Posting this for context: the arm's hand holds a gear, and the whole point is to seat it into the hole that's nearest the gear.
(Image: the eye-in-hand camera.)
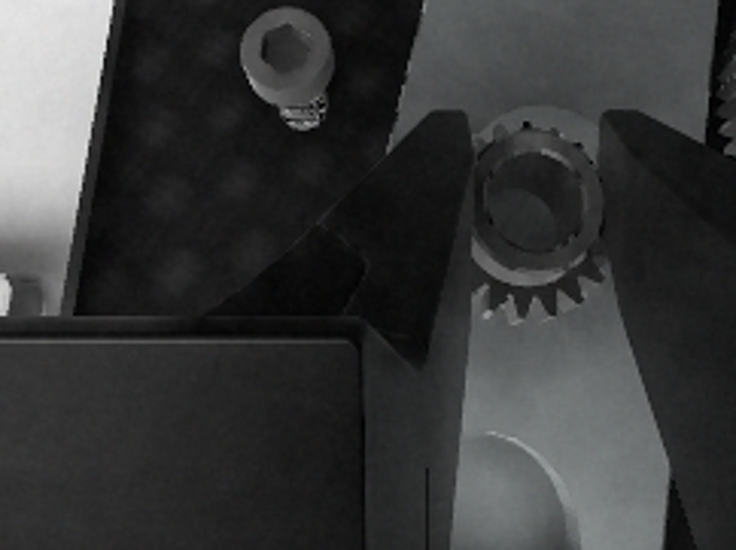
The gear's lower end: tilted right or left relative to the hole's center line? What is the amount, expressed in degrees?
1° left
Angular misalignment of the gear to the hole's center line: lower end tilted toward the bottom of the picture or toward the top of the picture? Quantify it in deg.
1° up
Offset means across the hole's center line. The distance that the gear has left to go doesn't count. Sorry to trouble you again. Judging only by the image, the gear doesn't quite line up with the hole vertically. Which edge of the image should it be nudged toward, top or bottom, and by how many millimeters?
Top, 8.5 mm
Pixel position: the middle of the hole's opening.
(545, 186)
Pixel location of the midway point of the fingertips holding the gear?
(519, 156)
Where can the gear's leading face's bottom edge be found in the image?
(519, 325)
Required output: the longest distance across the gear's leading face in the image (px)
185
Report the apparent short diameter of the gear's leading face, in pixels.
173
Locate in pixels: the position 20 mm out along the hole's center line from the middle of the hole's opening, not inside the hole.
(564, 150)
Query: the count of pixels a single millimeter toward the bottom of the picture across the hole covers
7.0
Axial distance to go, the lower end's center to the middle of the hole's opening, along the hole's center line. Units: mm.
Hard to tell from nearly end-on: probably 4 to 19 mm. A look from the side would help.
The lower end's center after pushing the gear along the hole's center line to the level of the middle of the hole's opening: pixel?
(506, 248)
